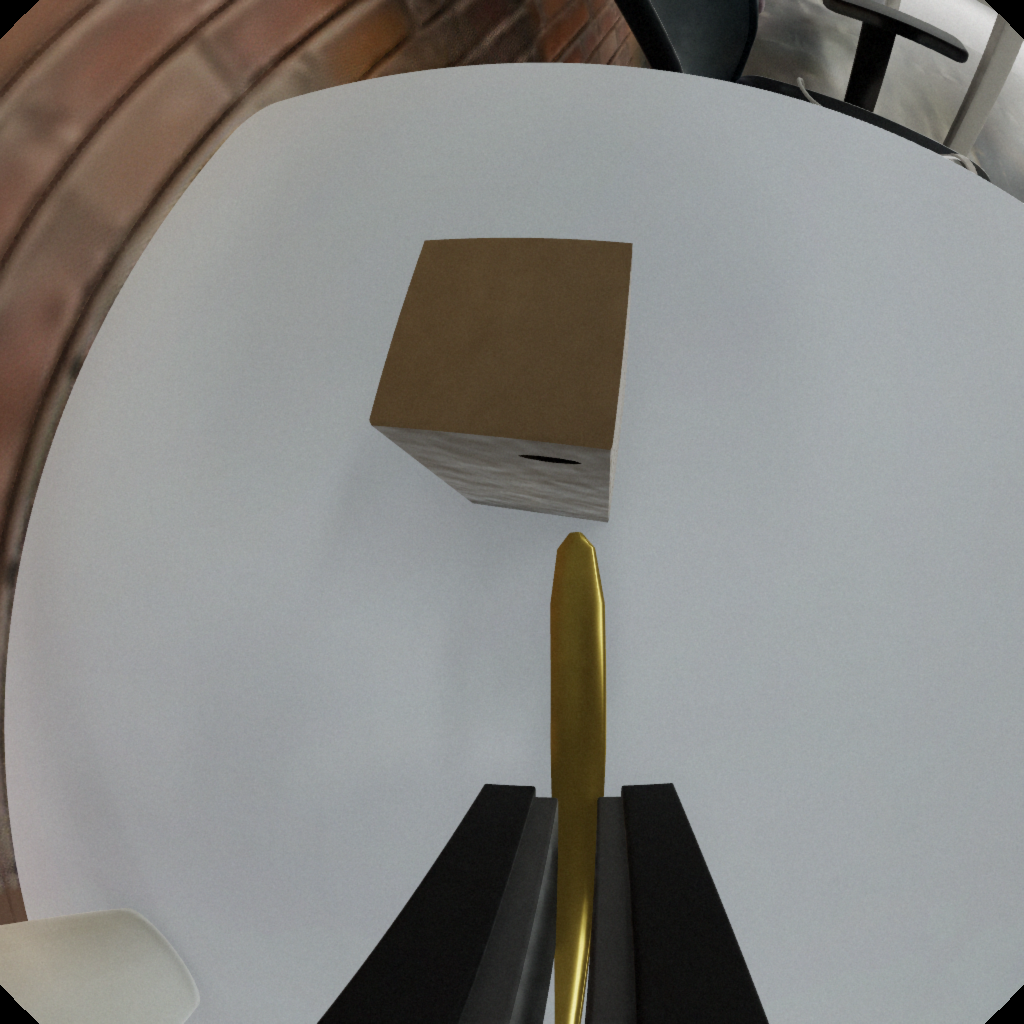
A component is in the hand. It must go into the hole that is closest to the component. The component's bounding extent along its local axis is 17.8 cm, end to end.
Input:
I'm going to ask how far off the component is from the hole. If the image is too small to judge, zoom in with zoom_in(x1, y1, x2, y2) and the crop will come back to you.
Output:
zoom_in(360, 440, 800, 880)
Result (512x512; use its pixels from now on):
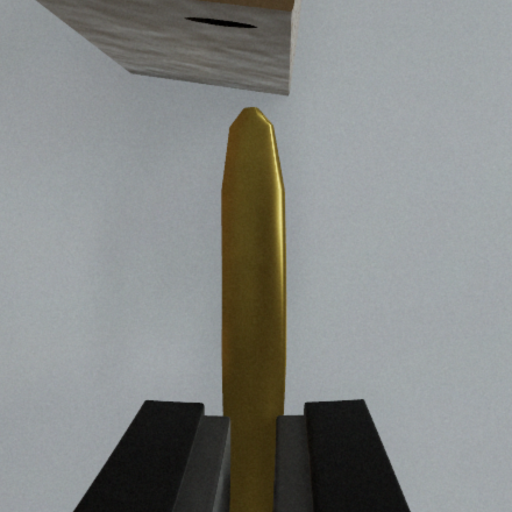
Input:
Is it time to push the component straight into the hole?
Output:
Not yet. Tilt the component's rear end 11° left and 2° away from the camera, pivoting on its leading end. Move the component 4.5 mm left and 5.7 mm towards the camera. Then push it straight in.
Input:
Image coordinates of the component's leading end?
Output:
(250, 108)
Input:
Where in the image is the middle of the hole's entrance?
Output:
(220, 22)
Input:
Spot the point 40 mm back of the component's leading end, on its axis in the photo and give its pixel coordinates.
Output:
(252, 458)
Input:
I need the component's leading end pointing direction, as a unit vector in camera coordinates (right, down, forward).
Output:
[-0.01, -0.98, 0.21]
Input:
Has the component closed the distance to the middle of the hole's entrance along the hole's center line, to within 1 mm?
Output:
no
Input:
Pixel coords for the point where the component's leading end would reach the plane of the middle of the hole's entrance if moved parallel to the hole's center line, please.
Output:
(260, 43)
